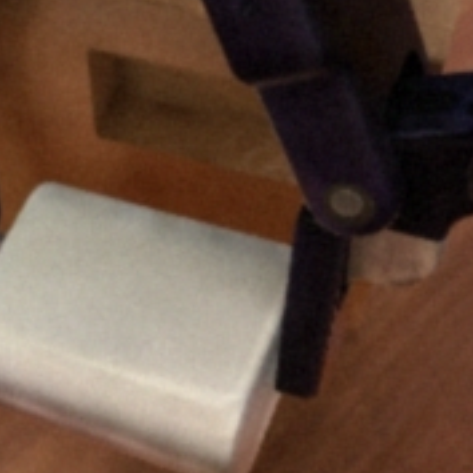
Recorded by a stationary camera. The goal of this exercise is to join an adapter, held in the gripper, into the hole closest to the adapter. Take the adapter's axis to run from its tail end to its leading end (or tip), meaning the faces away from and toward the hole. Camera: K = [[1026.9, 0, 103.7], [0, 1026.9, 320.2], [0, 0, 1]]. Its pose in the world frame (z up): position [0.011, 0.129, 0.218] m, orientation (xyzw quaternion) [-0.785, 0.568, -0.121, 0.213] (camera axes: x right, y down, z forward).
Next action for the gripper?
Tilt the adapter's tail end 5.0° to the right, pivoting on its leading end. Twist it 6.1° clockwise, as seen from its tail end. Shift the adapter 0.7 mm to the left and 1.8 mm toward the viewer. Then push it straight in.
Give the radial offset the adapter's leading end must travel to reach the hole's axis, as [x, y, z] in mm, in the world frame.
[0.0, 0.4, 1.9]
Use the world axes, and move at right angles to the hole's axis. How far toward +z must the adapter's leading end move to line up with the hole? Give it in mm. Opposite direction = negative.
1.9
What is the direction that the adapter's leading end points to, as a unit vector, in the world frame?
[1.00, -0.09, 0.01]
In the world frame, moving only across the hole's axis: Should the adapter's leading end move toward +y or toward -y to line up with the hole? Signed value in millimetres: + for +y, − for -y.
0.4
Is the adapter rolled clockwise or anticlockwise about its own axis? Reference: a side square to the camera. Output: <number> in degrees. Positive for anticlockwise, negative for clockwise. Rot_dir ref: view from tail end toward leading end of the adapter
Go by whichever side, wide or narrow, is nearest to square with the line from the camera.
19.4
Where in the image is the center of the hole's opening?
(219, 123)
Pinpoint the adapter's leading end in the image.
(183, 235)
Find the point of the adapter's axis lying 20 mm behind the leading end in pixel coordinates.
(137, 331)
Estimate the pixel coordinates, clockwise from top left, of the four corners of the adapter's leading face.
(52, 174), (317, 244), (316, 296), (69, 227)
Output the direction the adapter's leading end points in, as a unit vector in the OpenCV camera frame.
[0.41, -0.82, 0.40]
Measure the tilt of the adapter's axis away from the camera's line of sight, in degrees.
60.0°
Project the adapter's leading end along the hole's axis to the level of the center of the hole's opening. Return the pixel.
(221, 131)
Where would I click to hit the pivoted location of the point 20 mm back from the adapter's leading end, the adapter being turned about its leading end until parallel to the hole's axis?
(147, 334)
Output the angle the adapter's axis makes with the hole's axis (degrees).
5.2°
